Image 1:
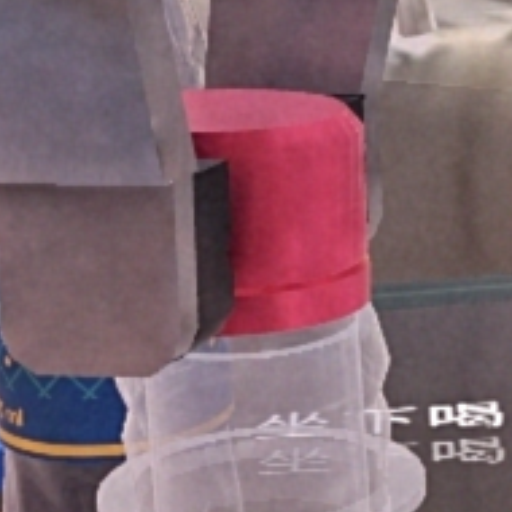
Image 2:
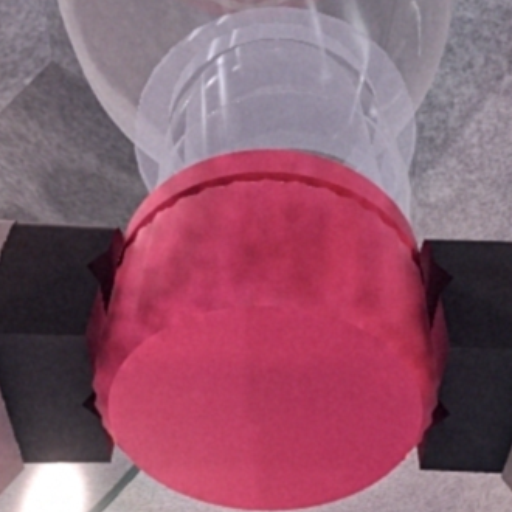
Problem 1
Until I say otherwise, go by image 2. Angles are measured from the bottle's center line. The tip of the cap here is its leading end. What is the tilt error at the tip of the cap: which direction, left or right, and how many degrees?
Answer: Right, 4.4°
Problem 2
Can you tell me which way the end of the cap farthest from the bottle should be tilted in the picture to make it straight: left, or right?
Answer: Right
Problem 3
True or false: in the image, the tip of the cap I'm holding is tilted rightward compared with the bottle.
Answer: True
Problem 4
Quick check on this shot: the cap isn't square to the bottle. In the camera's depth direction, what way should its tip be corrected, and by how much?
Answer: Toward the camera, 1.6°
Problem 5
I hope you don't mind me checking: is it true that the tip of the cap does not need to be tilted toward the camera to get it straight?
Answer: No
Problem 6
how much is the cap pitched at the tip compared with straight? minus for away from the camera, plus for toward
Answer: -1.6°
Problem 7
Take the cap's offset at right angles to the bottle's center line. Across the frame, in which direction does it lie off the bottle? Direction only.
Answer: left
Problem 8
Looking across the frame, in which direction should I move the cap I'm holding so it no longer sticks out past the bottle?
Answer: To the right.
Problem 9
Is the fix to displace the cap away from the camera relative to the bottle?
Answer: No
